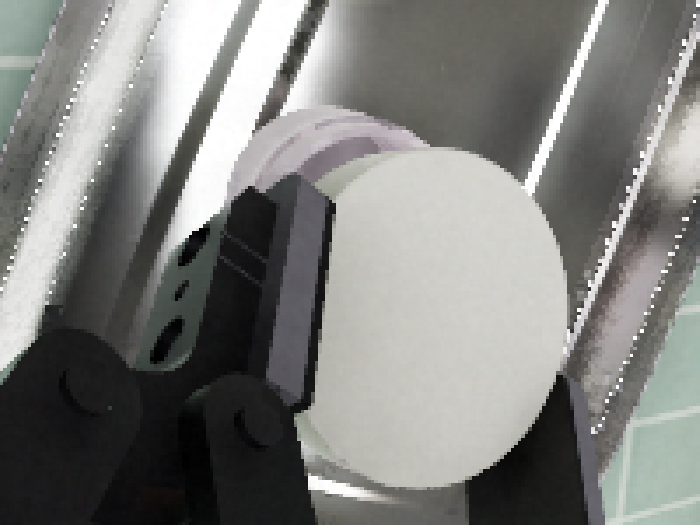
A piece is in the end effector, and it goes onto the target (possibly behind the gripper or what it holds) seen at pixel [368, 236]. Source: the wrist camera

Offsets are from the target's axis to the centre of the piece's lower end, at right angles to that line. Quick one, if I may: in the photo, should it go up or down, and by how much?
Up, 3.7 mm
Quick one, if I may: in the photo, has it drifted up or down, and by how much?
Down, 3.7 mm
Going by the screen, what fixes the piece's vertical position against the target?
Bring it higher
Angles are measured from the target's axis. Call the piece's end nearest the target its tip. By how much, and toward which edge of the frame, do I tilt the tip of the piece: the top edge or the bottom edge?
10° toward the top edge
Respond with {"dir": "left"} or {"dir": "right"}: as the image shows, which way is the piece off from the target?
{"dir": "left"}
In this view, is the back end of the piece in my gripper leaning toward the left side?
No
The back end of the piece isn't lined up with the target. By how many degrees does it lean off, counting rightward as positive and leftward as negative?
+14°
